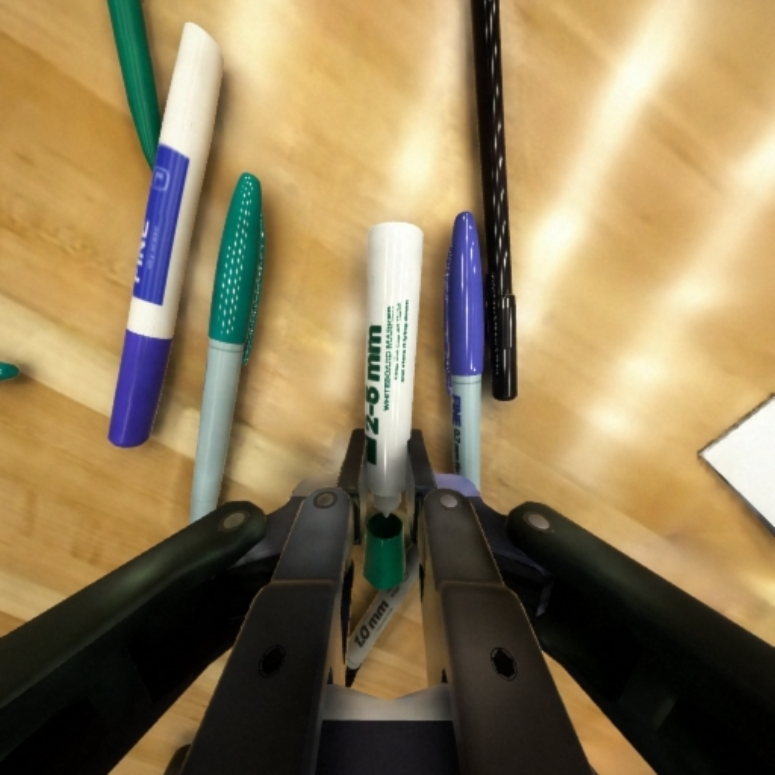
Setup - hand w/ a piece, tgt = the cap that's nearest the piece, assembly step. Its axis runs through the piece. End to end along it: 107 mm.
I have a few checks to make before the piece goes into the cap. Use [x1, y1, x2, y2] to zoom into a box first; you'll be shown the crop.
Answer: [290, 420, 450, 580]
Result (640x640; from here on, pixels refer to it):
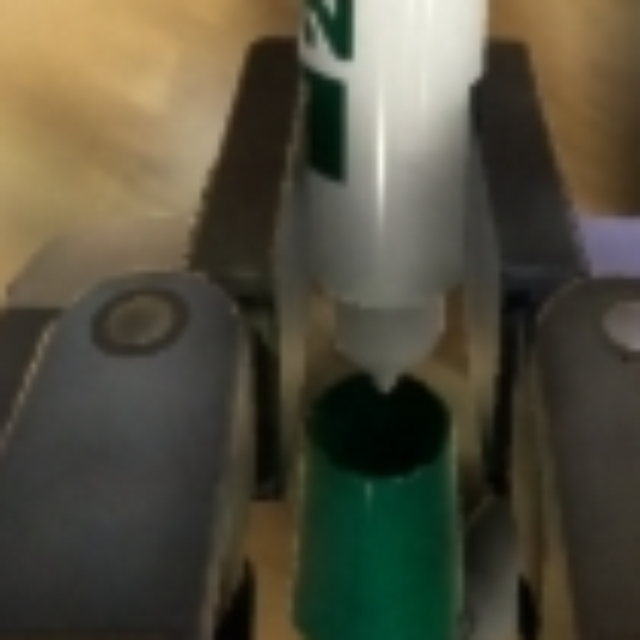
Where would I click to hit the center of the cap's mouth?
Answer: (379, 422)
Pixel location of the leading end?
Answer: (384, 388)
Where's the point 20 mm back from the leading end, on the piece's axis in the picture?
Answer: (390, 219)
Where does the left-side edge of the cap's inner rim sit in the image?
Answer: (311, 419)
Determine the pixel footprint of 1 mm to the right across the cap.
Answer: 9.6
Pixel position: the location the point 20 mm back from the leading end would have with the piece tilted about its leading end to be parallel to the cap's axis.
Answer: (389, 219)
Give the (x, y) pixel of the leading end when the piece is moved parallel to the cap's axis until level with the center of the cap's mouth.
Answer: (384, 409)
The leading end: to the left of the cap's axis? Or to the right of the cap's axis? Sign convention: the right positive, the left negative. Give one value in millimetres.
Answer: 0.5
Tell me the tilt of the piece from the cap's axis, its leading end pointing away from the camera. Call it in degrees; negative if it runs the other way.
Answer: 0
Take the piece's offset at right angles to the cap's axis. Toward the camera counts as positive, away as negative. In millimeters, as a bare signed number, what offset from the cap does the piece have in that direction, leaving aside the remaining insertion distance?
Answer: -1.8
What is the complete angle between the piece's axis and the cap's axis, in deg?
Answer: 1
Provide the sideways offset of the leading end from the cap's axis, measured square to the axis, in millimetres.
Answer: 1.8
